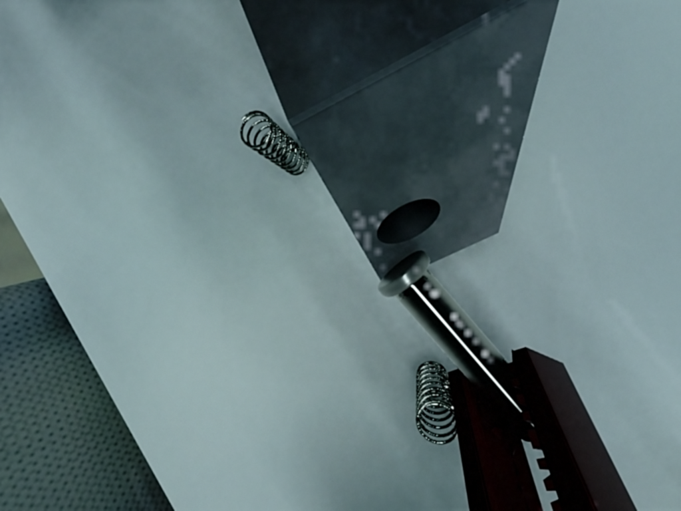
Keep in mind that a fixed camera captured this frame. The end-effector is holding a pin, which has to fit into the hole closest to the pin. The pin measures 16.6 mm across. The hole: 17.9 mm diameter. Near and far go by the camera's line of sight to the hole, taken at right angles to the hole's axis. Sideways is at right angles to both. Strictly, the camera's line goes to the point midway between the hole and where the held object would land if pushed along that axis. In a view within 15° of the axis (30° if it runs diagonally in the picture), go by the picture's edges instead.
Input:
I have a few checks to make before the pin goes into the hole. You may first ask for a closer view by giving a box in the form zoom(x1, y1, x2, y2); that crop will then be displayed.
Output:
zoom(210, 150, 560, 500)
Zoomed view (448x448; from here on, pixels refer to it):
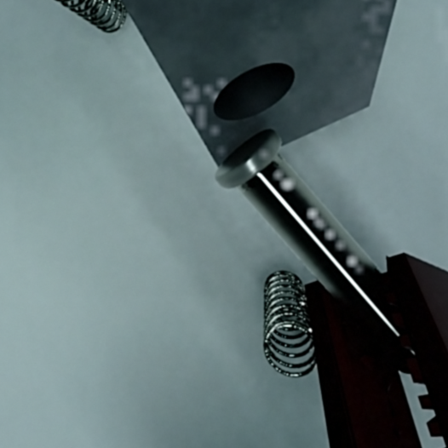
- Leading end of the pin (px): (241, 152)
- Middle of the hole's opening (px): (254, 93)
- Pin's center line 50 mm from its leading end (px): (388, 320)
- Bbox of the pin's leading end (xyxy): [212, 127, 272, 178]
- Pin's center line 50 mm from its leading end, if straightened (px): (372, 417)
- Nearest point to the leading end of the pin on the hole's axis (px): (269, 122)
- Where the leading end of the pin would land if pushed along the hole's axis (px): (228, 125)

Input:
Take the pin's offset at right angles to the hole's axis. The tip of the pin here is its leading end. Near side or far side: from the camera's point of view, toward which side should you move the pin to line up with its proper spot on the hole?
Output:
Near side

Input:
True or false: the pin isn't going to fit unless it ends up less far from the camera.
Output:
True

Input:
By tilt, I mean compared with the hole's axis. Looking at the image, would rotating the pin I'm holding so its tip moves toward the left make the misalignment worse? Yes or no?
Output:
Yes

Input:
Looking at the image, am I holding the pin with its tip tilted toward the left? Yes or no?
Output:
Yes

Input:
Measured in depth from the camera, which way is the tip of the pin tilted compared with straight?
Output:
Toward the camera
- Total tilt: 37 degrees
